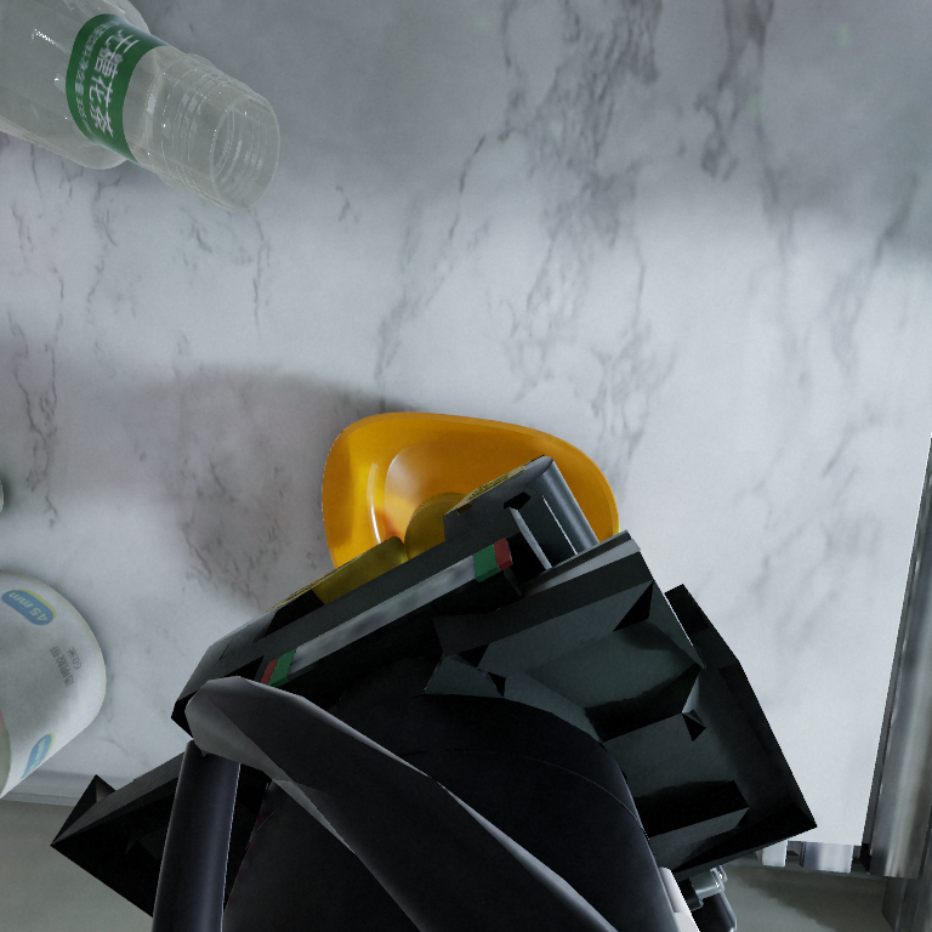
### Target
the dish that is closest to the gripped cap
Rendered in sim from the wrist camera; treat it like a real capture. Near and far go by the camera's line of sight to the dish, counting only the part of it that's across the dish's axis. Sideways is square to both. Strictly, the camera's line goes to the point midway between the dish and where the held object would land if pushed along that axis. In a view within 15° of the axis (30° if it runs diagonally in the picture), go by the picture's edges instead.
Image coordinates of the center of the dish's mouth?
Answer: (456, 545)
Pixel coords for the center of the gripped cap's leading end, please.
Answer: (451, 533)
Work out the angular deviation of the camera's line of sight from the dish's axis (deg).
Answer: 23
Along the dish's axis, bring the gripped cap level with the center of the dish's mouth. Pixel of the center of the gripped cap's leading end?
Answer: (453, 527)
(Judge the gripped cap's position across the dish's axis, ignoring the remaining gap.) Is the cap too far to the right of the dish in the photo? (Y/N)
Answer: N
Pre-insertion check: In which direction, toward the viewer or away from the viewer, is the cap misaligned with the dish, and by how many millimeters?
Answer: Toward the viewer, 5.8 mm
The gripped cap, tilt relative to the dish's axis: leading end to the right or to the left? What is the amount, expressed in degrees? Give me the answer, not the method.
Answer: 5° left
